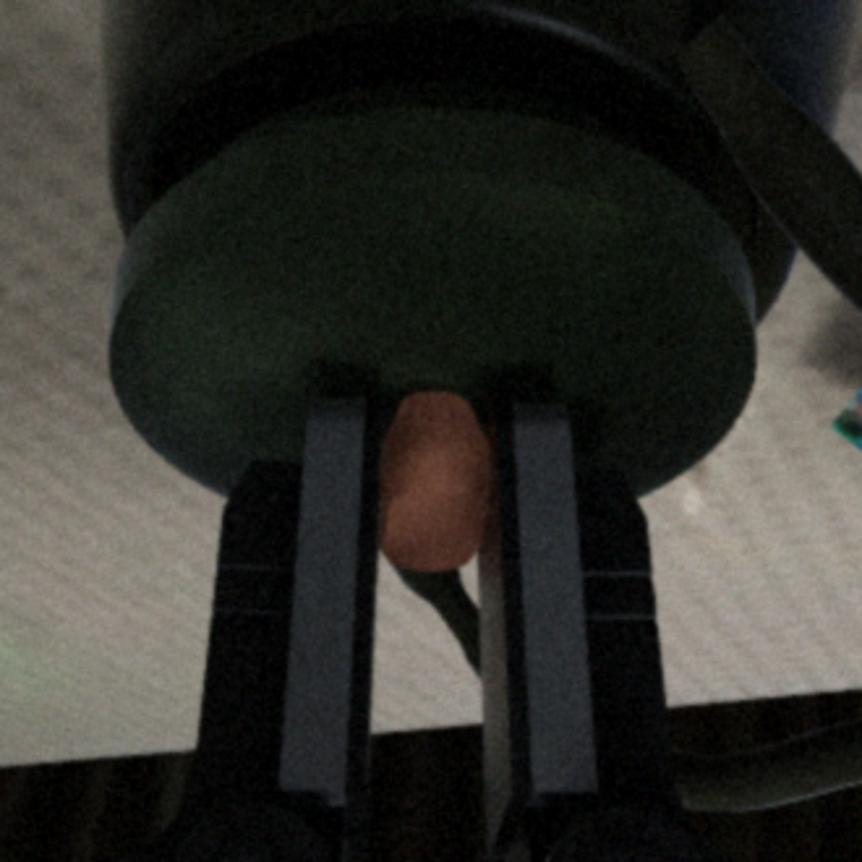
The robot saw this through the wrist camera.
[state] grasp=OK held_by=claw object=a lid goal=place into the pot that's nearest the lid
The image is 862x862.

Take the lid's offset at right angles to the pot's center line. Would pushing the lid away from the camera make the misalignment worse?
No
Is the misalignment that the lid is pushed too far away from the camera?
No
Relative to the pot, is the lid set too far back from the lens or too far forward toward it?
Too far forward toward the lens, 4.0 mm.
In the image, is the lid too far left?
Yes
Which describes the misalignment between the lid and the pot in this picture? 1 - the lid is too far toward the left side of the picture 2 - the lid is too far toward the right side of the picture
1
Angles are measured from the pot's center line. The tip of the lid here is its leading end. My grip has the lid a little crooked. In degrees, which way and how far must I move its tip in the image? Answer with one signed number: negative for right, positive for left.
-5.6°
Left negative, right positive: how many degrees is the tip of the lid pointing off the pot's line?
-5.6°
